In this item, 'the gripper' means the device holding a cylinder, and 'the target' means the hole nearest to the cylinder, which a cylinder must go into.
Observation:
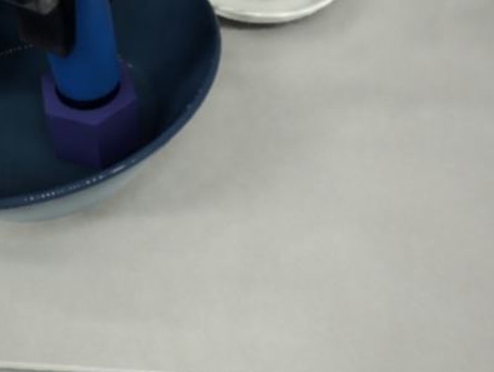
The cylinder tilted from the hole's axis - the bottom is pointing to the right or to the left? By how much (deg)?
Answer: right, 4°
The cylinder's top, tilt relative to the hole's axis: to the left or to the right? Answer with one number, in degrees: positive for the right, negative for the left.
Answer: -4
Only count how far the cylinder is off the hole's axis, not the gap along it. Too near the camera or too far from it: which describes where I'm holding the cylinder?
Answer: Too far from it.
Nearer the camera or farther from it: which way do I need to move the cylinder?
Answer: Nearer the camera.
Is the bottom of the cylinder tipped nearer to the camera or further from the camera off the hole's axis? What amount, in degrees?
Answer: nearer, 2°
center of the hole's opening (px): (87, 85)
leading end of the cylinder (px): (88, 78)
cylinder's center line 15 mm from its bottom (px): (83, 53)
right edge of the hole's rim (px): (120, 81)
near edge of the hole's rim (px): (91, 109)
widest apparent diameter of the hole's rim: 66 px
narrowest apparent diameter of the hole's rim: 46 px
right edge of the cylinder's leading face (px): (120, 72)
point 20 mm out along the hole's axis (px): (83, 53)
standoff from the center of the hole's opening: 2.4 mm
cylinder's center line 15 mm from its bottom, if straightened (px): (85, 54)
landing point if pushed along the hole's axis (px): (89, 81)
